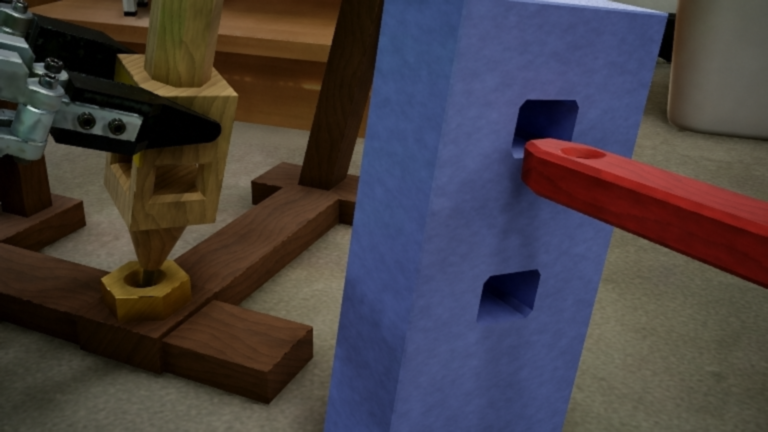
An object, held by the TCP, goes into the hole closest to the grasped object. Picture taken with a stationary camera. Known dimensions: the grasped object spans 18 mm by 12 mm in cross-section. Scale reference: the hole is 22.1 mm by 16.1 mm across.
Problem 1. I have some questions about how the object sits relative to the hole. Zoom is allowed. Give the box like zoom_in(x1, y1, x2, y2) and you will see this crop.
zoom_in(330, 0, 700, 370)
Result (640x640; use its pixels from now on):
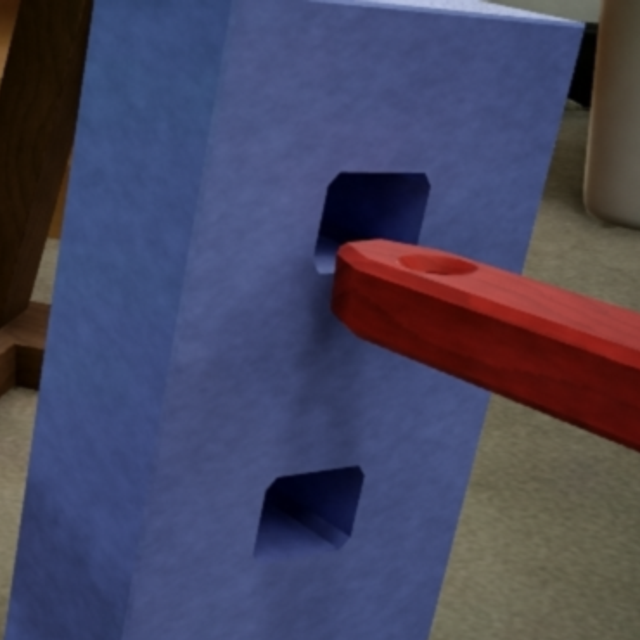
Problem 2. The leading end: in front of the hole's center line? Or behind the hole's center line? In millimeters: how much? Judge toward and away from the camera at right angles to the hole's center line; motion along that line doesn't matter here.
3 mm in front
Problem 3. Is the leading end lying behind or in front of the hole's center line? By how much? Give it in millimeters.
3 mm in front
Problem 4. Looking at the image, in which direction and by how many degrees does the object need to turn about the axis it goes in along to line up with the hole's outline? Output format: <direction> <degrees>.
clockwise 3
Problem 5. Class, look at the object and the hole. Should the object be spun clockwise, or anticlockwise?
clockwise
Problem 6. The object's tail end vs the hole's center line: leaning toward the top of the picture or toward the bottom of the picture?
up
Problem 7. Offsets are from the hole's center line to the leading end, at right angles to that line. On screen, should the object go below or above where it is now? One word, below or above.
above
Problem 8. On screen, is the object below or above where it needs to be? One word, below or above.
below
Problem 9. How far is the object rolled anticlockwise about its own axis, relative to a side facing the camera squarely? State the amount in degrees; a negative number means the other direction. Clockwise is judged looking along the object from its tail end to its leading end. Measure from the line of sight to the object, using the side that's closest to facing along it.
19
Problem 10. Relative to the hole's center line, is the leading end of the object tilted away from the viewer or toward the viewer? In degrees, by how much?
2° away
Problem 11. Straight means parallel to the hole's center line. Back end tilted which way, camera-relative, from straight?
Toward the camera.
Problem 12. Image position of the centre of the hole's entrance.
[372, 222]
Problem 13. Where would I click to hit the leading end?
[352, 276]
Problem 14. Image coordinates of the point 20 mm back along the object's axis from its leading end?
[446, 310]
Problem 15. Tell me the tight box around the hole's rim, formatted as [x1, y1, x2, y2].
[309, 171, 433, 274]
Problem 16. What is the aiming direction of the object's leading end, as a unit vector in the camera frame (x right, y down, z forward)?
[-0.53, -0.30, 0.79]
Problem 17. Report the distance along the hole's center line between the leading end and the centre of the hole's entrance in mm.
3 mm
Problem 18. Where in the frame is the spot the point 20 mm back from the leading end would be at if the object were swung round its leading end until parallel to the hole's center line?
[446, 319]
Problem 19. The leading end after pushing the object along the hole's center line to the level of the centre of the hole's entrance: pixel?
[338, 270]
